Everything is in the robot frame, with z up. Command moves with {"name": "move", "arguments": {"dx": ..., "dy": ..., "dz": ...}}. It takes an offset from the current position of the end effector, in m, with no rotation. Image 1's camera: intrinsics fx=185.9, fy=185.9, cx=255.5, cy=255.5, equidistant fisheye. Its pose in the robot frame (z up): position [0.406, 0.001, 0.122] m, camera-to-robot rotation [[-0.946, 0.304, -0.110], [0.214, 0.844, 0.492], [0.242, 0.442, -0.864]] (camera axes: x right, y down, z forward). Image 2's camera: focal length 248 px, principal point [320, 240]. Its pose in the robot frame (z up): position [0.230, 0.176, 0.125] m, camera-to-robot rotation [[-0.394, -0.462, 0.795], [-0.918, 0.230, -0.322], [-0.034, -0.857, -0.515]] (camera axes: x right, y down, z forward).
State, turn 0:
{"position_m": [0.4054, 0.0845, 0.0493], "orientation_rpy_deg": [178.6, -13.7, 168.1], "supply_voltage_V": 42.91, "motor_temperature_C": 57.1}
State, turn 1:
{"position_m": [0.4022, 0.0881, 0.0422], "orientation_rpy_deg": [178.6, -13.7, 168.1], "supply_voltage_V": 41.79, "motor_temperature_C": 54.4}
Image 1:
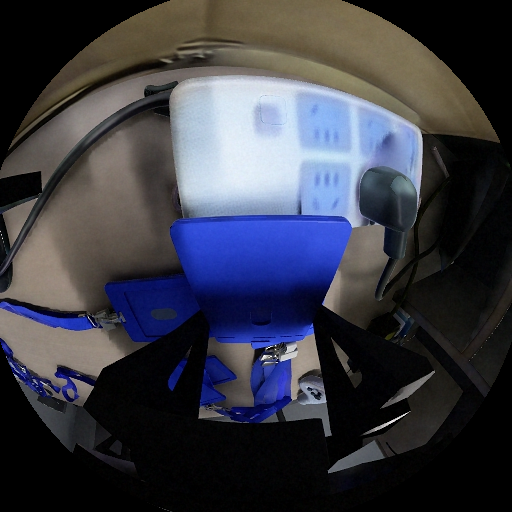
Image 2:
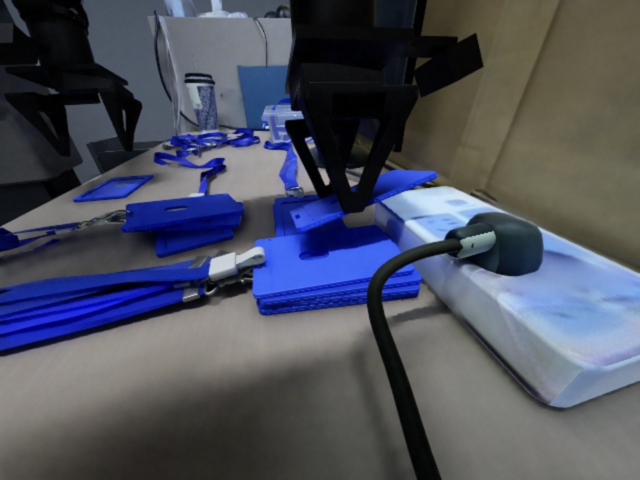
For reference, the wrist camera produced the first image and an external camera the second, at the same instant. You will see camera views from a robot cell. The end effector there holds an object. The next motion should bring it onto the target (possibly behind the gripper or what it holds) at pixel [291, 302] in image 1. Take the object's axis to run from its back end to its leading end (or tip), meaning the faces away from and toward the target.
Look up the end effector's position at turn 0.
[0.4054, 0.0845, 0.0493]
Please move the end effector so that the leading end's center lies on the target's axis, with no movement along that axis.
{"name": "move", "arguments": {"dx": -0.0257, "dy": 0.0387, "dz": 0.0000}}
